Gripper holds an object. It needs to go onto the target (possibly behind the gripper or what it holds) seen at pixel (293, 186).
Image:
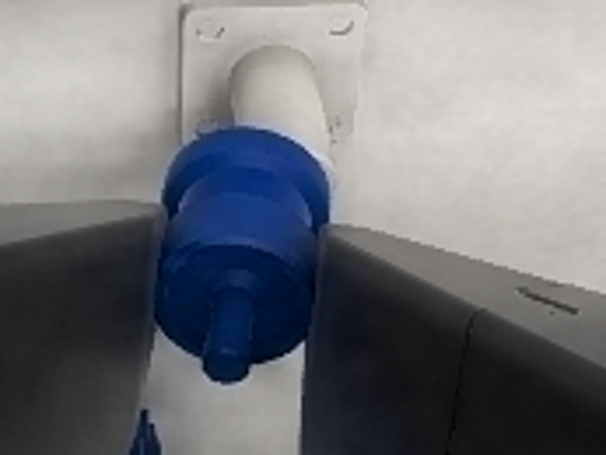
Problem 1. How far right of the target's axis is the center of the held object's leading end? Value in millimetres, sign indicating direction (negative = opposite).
-4.0
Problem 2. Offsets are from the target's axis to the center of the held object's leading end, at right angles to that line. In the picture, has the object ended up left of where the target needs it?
Yes
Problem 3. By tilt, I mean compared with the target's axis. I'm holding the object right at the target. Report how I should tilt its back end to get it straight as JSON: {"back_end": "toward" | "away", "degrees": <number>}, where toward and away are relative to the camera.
{"back_end": "away", "degrees": 10}
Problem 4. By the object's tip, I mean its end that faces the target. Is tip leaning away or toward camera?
away
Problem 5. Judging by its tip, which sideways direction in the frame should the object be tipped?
Left
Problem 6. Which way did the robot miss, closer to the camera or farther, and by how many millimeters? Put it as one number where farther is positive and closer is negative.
-5.2 mm
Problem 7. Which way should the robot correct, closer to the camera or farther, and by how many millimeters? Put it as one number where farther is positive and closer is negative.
+5.2 mm
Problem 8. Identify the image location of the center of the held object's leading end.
(247, 193)
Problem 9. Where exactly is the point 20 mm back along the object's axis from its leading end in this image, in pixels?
(227, 353)
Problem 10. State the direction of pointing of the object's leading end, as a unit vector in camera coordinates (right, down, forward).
[0.08, -0.56, 0.83]
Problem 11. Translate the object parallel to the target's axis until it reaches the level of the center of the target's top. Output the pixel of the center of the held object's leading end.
(240, 153)
